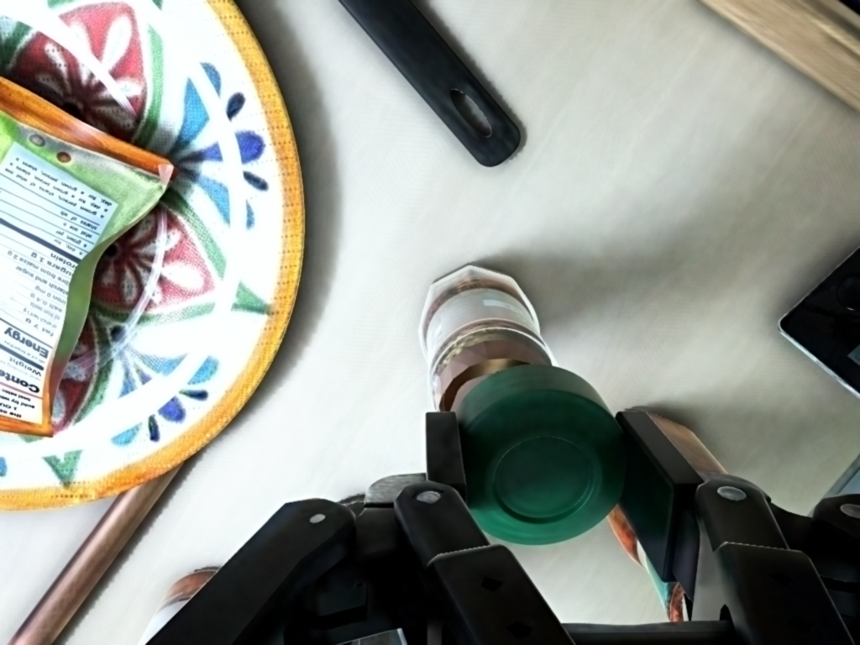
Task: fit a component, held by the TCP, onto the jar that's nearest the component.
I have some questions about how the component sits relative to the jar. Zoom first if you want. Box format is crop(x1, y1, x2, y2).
crop(360, 300, 660, 600)
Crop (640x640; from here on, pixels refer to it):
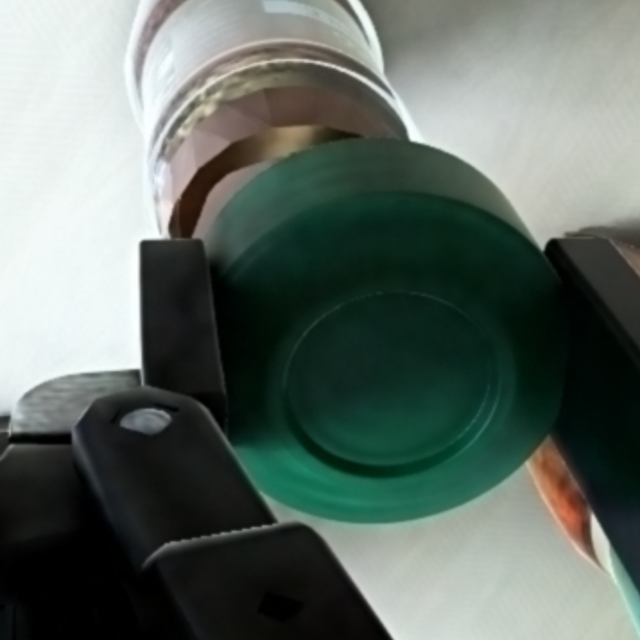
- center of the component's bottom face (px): (362, 292)
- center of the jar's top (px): (300, 258)
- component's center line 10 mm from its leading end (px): (376, 339)
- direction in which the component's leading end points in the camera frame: [-0.02, -0.36, 0.93]
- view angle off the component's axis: 32°
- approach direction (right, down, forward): [-0.01, -0.27, 0.96]
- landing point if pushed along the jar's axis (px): (344, 241)
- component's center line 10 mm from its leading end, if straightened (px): (375, 332)

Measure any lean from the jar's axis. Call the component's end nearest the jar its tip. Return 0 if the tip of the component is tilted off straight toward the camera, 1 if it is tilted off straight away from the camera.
0
